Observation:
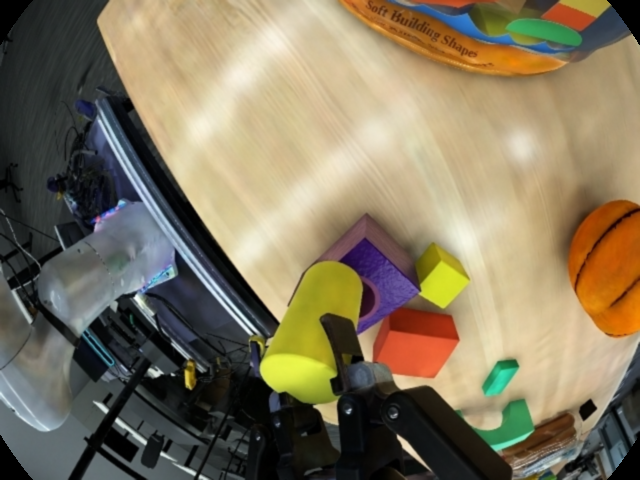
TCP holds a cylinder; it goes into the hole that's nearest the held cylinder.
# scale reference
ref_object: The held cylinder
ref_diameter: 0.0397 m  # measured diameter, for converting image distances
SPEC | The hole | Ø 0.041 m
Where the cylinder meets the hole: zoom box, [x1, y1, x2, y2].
[230, 140, 480, 390]
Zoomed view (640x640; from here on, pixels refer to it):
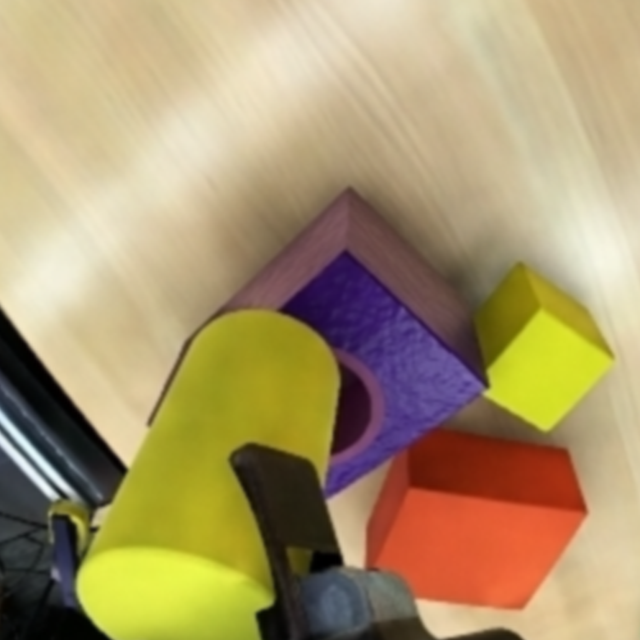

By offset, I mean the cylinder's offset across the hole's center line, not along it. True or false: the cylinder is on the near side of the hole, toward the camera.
True

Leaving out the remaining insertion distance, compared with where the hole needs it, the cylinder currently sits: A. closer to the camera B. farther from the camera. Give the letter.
A

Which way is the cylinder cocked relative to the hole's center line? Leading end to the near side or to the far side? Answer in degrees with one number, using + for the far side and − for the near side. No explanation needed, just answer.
-1

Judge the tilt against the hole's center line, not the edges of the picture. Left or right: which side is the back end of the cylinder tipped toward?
Left

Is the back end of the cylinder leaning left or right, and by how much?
Left, 2°

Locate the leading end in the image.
(263, 374)

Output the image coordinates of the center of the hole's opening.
(304, 409)

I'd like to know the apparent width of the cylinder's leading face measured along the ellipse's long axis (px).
154

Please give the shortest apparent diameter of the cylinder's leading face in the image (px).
122

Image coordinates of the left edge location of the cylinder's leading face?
(188, 357)

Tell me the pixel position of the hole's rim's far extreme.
(293, 457)

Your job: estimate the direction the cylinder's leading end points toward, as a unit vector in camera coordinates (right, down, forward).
[0.22, -0.43, 0.88]

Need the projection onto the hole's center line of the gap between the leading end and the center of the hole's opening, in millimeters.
21

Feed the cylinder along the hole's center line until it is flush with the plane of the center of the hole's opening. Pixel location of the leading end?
(273, 332)

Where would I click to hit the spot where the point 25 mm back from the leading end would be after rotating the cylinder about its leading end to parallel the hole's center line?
(247, 436)
